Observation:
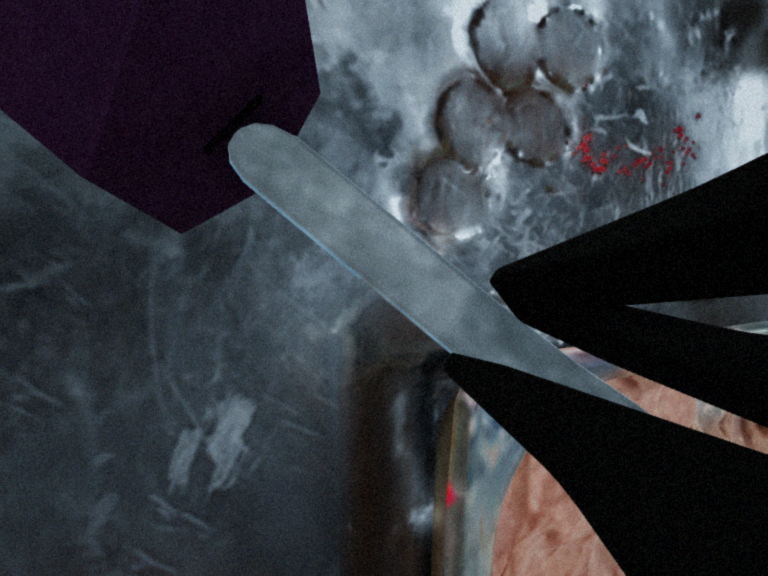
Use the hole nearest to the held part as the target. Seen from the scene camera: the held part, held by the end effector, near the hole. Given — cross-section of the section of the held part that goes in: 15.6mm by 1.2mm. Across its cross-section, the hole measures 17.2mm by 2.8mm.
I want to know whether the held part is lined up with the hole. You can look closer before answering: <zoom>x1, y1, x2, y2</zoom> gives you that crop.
<zoom>110, 40, 450, 380</zoom>
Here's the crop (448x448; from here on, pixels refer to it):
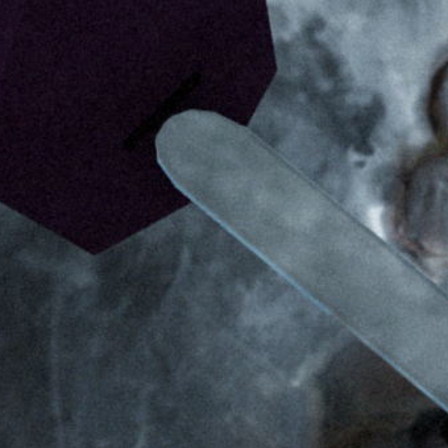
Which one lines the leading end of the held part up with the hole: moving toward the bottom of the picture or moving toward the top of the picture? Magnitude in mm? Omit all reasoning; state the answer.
Up, 0.6 mm
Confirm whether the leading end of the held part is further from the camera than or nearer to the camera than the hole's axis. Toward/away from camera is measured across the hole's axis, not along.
Further
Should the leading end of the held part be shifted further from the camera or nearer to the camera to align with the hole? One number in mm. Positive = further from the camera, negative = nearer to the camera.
-2.1
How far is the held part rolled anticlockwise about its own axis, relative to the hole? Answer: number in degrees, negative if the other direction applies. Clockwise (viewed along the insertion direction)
-9
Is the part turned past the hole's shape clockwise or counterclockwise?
clockwise
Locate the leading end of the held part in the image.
(169, 121)
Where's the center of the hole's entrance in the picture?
(163, 111)
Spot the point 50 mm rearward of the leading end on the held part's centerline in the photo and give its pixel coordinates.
(410, 320)
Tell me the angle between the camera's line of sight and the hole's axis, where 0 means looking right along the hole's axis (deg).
55°
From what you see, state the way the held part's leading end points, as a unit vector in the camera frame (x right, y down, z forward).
[-0.77, -0.64, 0.05]
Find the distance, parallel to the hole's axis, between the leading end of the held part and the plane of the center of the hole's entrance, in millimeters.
0.4 mm
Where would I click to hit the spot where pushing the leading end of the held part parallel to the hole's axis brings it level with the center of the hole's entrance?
(168, 120)
